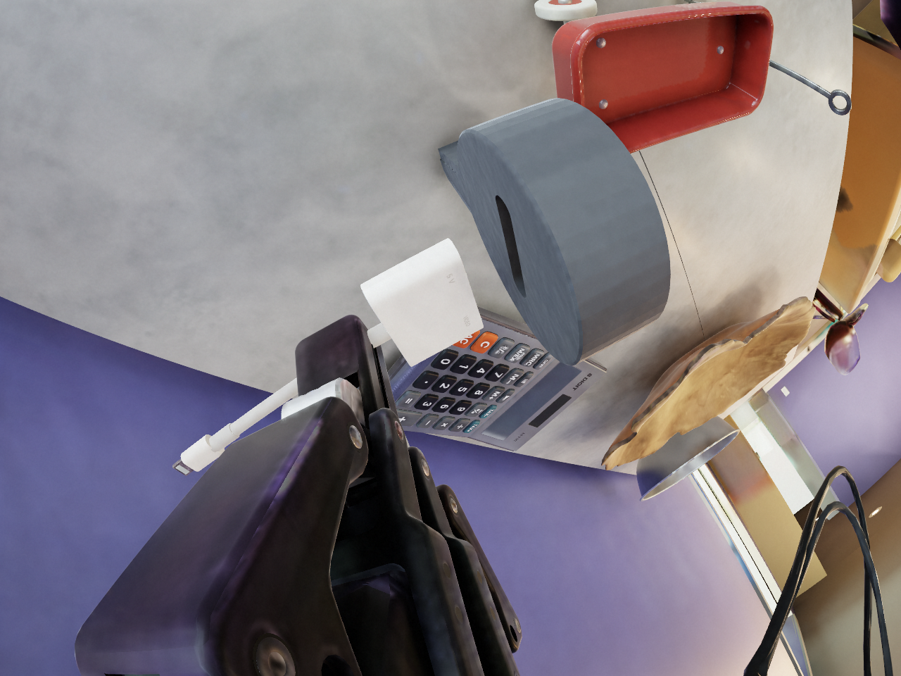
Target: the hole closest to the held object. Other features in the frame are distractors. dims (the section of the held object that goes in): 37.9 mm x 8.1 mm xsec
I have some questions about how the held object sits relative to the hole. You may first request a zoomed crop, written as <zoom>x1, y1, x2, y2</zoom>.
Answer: <zoom>90, 70, 620, 600</zoom>
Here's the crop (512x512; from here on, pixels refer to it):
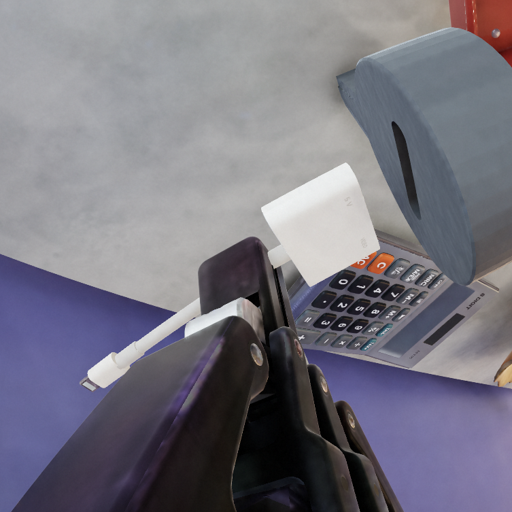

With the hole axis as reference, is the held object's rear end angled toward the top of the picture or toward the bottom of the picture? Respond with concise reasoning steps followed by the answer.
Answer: Leading end at (364, 209)
50 mm back along its center line: (218, 289)
If it were straight, that would be at (215, 282)
The difference has a component of 7.3 px toward the bottom of the picture
At about 3.31 px/mm, that's 7.3 / 3.31 = 2.2 mm
Its rear end leans asin(2.2 / 50) = 3° that way, so its leading end points toward the top of the picture
Final answer: Down

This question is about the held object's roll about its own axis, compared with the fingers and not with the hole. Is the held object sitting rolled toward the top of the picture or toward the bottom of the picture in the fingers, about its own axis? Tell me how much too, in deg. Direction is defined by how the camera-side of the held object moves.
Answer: Down, 4 degrees

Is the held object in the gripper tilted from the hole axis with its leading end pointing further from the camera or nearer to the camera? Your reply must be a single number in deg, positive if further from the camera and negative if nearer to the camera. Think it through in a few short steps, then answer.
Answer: Leading end at (364, 209)
50 mm back along its center line: (218, 289)
If it were straight, that would be at (215, 282)
The difference has a component of 1.3 px nearer to the camera
At about 0.92 px/mm, that's 1.3 / 0.92 = 1.4 mm
Its rear end leans asin(1.4 / 50) = 2° that way, so its leading end points further from the camera
Final answer: 2

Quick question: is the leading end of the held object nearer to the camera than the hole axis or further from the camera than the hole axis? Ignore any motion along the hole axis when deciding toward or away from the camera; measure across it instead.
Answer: Further

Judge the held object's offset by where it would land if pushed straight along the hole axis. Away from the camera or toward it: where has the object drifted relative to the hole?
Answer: Away from it

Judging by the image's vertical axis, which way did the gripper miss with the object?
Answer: Down

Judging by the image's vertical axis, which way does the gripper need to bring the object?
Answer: Up

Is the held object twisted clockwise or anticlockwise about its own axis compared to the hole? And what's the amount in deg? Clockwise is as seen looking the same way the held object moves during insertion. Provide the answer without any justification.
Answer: Clockwise, 3 degrees

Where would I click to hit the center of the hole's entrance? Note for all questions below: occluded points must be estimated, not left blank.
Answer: (407, 175)

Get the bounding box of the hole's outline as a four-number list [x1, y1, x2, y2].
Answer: [391, 121, 420, 220]

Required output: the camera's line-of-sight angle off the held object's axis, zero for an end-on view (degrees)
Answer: 82 degrees

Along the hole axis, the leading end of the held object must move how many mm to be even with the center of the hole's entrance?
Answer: 15.9 mm
